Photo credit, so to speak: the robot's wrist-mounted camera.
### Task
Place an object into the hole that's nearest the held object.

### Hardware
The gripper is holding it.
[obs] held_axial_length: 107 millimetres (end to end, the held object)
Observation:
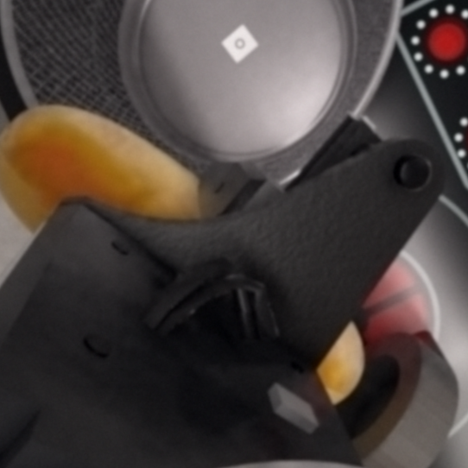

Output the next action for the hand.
It's lined up and straight, so guide it straight in.
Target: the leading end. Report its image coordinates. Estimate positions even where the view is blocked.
(348, 384)
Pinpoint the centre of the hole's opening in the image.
(362, 396)
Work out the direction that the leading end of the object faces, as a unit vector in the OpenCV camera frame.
[0.74, 0.61, 0.28]
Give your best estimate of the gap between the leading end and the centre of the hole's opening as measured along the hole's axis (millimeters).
6 mm
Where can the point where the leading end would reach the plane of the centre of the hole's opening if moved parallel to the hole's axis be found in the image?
(363, 395)
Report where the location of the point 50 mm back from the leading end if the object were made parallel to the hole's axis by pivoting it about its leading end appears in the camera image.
(209, 277)
